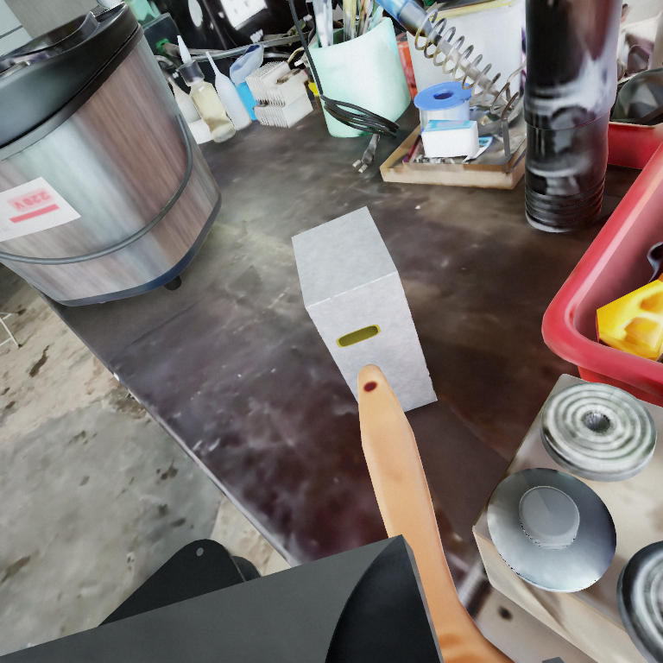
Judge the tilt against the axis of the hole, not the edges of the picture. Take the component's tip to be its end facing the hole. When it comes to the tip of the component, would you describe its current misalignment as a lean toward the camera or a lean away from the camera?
Away
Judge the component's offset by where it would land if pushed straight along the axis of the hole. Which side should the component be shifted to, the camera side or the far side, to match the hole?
The camera side, 2.9 mm.
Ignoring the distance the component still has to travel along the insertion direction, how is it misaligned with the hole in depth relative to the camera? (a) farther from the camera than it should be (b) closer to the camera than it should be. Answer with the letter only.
a
